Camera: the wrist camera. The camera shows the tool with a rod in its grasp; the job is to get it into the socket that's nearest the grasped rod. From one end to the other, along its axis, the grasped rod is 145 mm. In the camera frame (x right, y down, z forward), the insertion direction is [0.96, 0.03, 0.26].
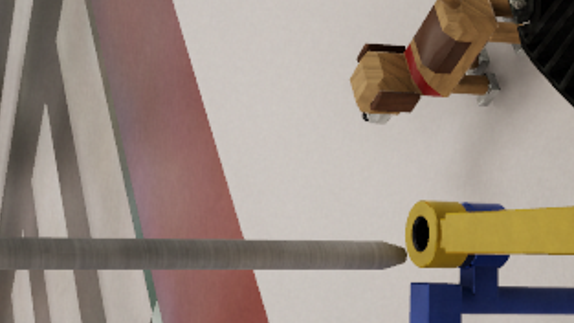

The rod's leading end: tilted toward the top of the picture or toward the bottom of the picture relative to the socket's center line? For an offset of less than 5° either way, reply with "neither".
neither

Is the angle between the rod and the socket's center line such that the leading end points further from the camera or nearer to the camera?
Further

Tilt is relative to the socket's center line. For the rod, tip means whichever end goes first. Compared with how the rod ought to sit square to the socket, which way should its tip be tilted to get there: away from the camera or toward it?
Toward it

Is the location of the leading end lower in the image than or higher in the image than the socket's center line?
Lower

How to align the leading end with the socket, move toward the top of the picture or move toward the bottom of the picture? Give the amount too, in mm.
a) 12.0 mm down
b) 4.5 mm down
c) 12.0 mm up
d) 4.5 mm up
d

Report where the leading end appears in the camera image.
(402,255)

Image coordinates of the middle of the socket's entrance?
(420,234)

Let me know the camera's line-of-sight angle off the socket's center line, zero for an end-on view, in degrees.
62°

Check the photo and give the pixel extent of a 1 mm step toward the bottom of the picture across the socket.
4.8

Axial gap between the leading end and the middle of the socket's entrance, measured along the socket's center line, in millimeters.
2.7 mm

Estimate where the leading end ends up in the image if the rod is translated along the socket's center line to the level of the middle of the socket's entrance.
(414,255)
